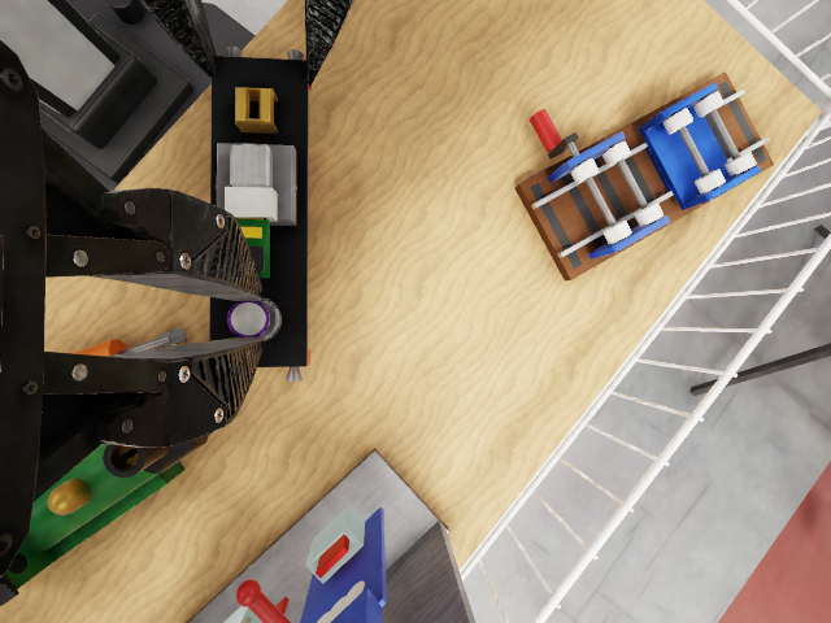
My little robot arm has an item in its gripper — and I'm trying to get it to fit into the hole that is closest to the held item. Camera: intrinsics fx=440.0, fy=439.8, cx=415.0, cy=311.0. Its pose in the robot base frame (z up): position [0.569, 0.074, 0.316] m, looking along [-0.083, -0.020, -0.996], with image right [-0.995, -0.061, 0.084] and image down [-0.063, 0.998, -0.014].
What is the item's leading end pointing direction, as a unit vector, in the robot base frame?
[0.22, 0.03, -0.98]

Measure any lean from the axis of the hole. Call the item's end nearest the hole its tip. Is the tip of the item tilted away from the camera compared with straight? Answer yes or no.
yes

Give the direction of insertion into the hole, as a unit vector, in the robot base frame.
[0.00, 0.00, -1.00]

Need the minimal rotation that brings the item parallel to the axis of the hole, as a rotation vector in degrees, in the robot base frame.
[-2, 12, 0]

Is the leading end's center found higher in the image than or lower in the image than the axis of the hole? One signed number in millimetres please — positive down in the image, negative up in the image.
-0.4

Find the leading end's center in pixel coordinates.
(249, 319)

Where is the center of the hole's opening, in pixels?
(255, 319)

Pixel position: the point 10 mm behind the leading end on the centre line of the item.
(248, 318)

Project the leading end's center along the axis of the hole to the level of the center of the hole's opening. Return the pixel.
(256, 319)

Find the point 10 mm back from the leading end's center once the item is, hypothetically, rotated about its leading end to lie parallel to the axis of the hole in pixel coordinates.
(243, 319)

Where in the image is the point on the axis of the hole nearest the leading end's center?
(249, 319)
